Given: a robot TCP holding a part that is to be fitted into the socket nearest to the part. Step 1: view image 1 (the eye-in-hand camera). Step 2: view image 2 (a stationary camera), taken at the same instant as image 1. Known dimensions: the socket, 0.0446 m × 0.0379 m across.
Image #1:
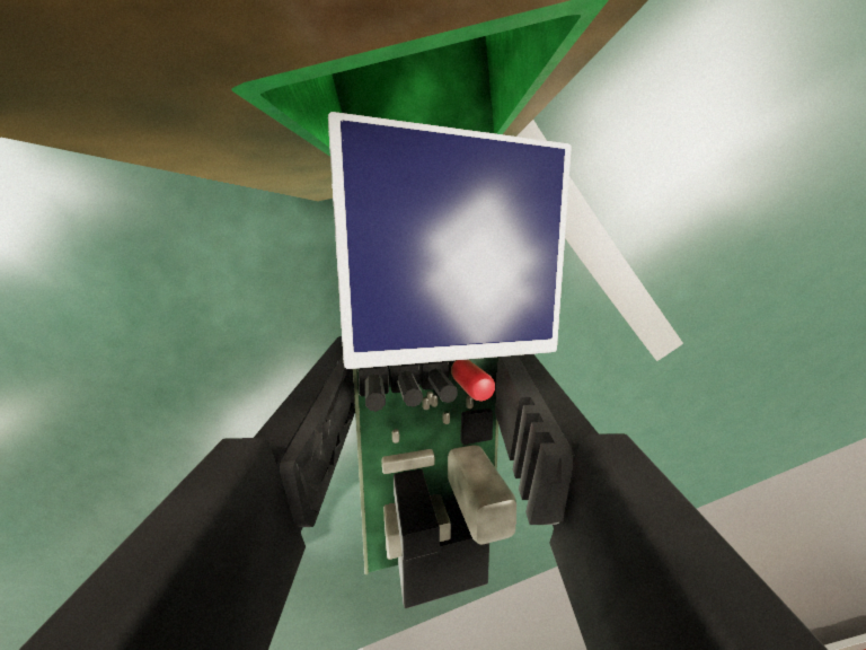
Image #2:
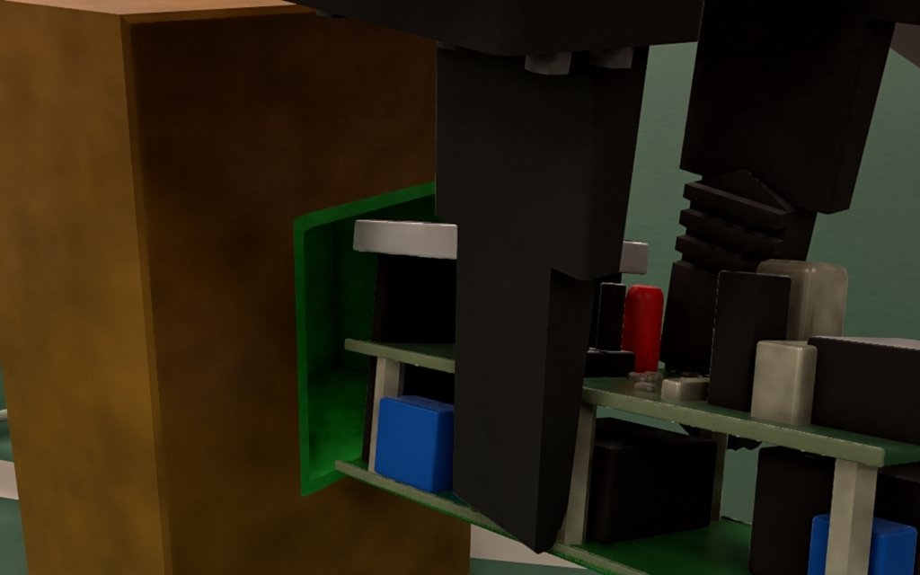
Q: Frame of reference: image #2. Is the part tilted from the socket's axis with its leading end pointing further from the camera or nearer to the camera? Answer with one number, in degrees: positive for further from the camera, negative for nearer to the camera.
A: +15
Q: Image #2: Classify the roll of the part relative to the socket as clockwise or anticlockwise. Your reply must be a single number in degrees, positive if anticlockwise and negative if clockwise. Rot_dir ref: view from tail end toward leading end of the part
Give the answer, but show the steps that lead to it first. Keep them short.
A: Across its leading end, its midline runs from (418,464) to (437,226)
Matched to the socket, that would run from (442,458) to (413,228)
So it's rolled about 15° clockwise
So: -15
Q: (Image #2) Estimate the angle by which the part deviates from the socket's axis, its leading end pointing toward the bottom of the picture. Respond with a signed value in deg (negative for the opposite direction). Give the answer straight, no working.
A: +5
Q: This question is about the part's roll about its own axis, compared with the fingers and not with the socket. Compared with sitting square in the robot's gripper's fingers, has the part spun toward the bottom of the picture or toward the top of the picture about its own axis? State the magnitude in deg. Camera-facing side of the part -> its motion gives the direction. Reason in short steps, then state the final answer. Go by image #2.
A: Across its leading end, its midline runs from (418,464) to (437,226)
Square in the fingers, that would run from (440,459) to (415,227)
So it's rolled about 14° toward the top of the picture
So: Up, 14°
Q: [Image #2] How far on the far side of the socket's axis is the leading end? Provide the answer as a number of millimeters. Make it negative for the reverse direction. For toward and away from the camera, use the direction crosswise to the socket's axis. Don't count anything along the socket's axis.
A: -0.3
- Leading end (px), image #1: (429,181)
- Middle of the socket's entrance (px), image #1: (421,123)
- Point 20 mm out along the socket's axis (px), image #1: (440,232)
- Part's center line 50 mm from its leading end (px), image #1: (431,409)
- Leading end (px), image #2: (428,345)
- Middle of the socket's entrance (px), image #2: (386,329)
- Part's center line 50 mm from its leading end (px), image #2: (659,390)
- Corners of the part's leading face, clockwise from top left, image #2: (353,217), (512,234), (493,457), (333,471)
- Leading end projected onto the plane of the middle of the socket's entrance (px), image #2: (384,331)
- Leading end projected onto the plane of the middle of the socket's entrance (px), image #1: (419,124)
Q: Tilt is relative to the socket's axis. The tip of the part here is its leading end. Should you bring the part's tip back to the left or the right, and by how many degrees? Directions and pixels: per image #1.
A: The left, 10°
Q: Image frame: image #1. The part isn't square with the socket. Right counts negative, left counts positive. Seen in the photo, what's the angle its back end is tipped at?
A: 10°
